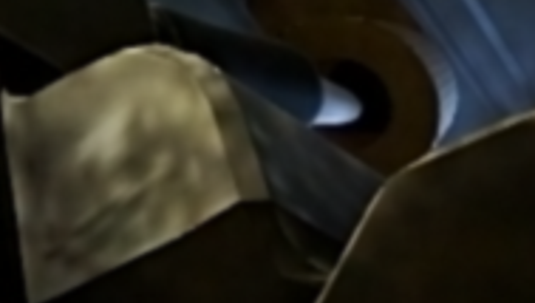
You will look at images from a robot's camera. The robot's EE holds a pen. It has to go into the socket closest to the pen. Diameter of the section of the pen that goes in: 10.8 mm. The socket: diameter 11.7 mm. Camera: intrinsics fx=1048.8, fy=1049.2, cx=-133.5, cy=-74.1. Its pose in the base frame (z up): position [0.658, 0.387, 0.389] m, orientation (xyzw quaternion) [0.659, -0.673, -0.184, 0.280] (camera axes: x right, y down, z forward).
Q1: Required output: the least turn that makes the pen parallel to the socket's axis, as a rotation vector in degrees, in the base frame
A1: [13, -7, -6]
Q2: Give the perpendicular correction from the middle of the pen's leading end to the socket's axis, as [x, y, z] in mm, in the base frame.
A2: [-0.6, 1.4, -0.9]
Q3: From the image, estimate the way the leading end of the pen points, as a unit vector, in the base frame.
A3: [-0.56, -0.77, -0.30]
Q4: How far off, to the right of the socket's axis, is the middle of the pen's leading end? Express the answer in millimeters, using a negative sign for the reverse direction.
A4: 1.8
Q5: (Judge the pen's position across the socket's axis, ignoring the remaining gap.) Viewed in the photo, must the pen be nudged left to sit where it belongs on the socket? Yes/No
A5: Yes
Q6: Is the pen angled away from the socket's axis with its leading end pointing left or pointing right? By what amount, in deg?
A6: 14° right
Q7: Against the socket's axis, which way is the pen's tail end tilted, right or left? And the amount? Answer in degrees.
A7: 14° left
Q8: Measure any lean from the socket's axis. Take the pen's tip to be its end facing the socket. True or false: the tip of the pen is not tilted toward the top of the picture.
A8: True
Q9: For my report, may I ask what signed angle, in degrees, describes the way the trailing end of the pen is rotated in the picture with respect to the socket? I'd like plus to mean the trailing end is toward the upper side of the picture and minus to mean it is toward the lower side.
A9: +8°
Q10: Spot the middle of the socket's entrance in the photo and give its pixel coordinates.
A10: (339,104)
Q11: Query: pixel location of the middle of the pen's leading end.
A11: (349,107)
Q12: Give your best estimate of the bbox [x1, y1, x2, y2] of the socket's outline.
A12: [290, 58, 390, 152]
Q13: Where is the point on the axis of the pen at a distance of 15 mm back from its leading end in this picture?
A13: (295,96)
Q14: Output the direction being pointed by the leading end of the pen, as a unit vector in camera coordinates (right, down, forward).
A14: [0.71, 0.20, 0.67]
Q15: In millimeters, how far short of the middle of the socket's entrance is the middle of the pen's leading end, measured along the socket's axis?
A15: Can't tell exactly when looking along the axis: roughly 0 to 12 mm. A side view would help.
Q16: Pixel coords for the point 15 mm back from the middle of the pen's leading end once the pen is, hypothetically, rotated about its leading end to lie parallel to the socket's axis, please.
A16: (331,115)
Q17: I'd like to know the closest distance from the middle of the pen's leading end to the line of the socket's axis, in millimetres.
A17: 1.8
